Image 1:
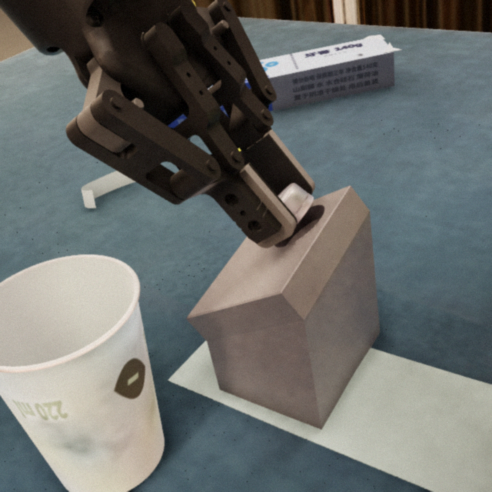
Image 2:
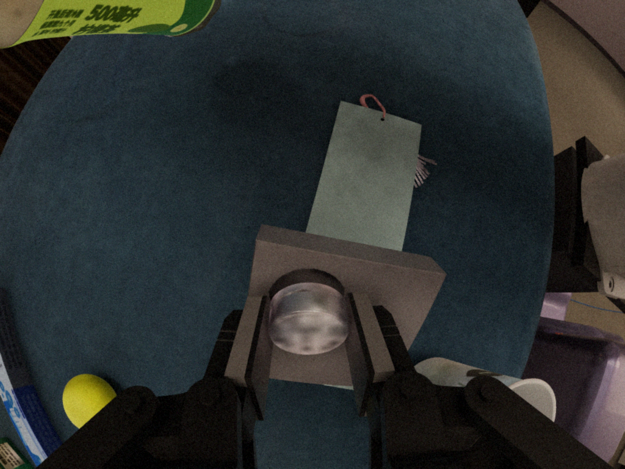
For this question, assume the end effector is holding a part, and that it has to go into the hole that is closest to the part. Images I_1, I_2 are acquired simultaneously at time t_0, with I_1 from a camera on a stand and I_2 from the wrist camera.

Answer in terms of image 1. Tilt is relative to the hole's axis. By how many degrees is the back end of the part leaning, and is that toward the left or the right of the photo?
11°, toward the left.

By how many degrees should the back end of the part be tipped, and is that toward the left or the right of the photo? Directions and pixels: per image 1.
11°, toward the right.

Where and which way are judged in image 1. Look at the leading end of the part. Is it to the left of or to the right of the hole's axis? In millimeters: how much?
Right, 0.3 mm

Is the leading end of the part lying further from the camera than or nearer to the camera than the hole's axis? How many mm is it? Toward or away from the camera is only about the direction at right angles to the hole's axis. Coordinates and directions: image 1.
Nearer, 0.4 mm

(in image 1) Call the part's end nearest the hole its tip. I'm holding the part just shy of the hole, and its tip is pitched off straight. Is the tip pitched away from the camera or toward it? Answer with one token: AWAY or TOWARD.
TOWARD

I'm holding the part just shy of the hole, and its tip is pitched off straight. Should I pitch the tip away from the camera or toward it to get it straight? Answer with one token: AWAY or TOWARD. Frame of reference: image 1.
AWAY
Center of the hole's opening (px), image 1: (299, 225)
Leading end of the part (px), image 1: (294, 219)
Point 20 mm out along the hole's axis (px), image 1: (273, 194)
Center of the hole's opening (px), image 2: (307, 303)
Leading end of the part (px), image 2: (308, 309)
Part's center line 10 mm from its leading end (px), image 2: (308, 331)
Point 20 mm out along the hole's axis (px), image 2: (309, 340)
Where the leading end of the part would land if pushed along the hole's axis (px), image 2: (307, 302)
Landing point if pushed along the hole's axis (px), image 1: (299, 225)

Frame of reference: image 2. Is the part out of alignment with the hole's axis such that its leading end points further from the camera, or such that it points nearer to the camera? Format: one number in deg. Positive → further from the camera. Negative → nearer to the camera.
-13
